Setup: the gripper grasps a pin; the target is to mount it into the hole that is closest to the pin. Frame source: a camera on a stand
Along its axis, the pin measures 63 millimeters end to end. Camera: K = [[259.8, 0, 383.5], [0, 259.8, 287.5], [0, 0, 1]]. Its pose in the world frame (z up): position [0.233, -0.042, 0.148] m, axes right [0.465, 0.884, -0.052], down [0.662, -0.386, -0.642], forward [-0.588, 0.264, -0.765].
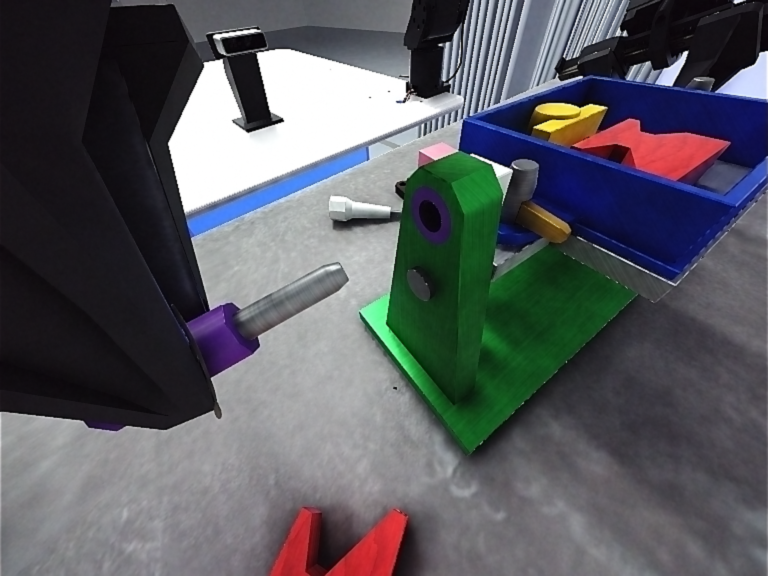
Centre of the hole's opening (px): (430,216)
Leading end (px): (344,271)
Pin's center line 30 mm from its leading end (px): (239,328)
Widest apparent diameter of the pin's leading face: 25 px
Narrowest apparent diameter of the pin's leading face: 1 px
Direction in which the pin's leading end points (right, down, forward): [0.86, -0.49, 0.15]
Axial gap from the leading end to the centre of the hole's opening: 31.1 mm
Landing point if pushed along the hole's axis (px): (430,224)

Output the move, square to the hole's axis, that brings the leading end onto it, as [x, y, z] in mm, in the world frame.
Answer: [-0.7, -0.1, 2.7]

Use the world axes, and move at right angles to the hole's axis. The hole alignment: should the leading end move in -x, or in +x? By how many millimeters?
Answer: -x, 0.7 mm

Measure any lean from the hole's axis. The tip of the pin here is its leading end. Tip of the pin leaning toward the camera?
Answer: Yes

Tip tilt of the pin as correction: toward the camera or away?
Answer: As correction, the tip should be tilted 11° away from the camera.

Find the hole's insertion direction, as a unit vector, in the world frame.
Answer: [-0.14, 0.99, 0.01]

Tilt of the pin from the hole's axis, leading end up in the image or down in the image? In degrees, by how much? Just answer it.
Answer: Up, 1°

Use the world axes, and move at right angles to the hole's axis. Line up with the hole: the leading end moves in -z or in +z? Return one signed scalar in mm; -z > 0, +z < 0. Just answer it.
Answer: -2.7

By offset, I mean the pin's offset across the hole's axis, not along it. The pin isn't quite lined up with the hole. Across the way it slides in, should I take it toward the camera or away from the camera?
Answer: toward

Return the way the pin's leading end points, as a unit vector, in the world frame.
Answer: [-0.01, 0.99, 0.16]
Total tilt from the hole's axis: 11°
